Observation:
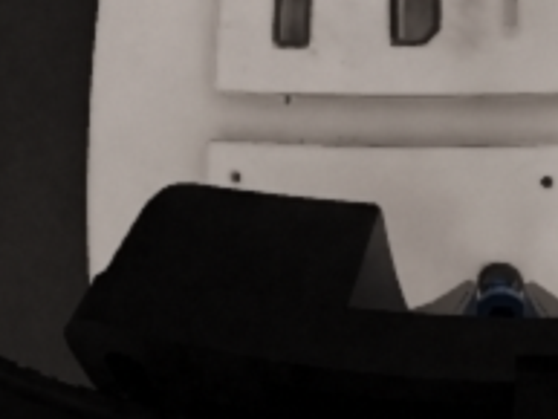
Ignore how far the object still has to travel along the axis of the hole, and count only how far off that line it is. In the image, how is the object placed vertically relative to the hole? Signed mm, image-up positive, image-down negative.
-1.7 mm

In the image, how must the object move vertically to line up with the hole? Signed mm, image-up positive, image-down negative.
+1.7 mm

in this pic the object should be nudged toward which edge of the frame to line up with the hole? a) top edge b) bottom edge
a
